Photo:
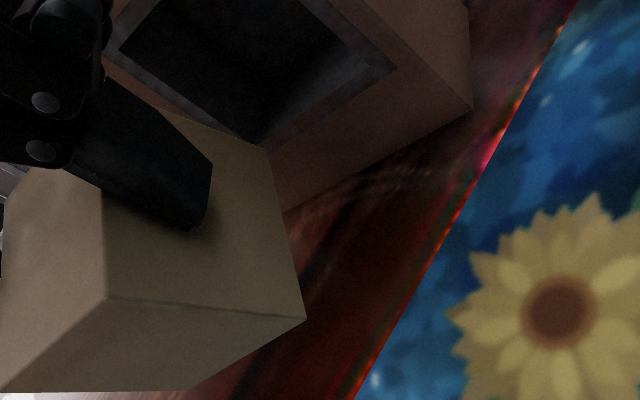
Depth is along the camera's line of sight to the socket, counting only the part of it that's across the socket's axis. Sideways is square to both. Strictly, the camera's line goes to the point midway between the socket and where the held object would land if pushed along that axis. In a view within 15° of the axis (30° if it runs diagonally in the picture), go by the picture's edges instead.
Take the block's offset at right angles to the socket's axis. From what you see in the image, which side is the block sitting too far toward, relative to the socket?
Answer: The left
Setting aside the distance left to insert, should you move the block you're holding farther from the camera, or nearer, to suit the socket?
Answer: Nearer
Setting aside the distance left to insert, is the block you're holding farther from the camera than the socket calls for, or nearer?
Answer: Farther
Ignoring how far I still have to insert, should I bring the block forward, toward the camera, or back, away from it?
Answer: I should bring it forward.
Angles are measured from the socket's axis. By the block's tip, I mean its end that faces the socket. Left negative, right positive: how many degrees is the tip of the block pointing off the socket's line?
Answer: -22°
